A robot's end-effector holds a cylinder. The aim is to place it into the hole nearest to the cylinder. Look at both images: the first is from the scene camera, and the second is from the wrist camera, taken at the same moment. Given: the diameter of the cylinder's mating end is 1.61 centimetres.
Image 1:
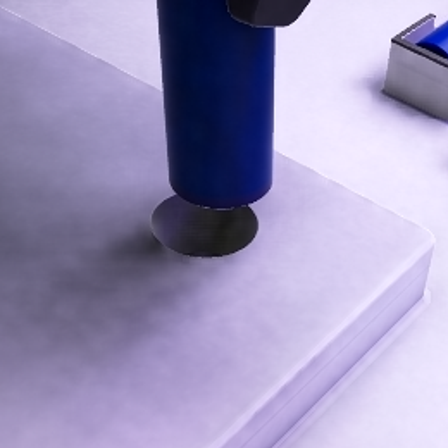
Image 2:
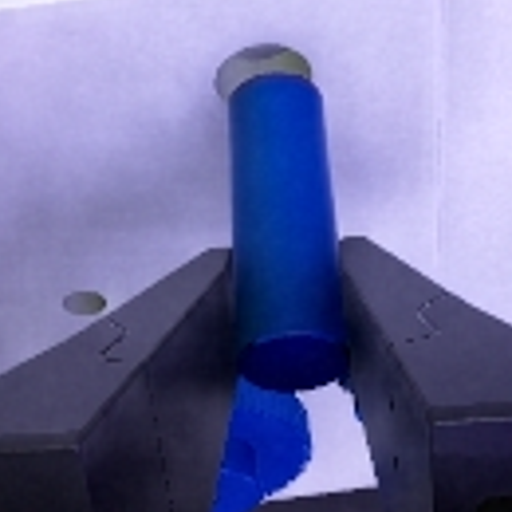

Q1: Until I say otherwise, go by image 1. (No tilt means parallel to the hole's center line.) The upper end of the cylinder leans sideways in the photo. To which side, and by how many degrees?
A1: Left, 3°
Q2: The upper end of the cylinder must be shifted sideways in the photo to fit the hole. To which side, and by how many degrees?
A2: Right, 3°
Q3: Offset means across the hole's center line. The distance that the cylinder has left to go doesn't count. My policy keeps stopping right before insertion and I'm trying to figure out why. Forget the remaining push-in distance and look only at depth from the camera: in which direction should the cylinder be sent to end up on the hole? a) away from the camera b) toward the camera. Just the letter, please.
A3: b
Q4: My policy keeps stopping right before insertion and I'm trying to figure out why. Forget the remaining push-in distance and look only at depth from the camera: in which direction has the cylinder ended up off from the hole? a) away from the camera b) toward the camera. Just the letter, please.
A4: a
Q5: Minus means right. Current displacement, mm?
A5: -2.4 mm
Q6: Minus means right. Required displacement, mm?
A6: 2.4 mm
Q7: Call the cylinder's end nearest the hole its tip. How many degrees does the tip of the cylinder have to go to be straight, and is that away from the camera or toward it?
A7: 2°, away from the camera
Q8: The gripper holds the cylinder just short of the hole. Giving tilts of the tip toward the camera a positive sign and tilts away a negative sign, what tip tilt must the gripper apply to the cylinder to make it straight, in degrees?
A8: -2°
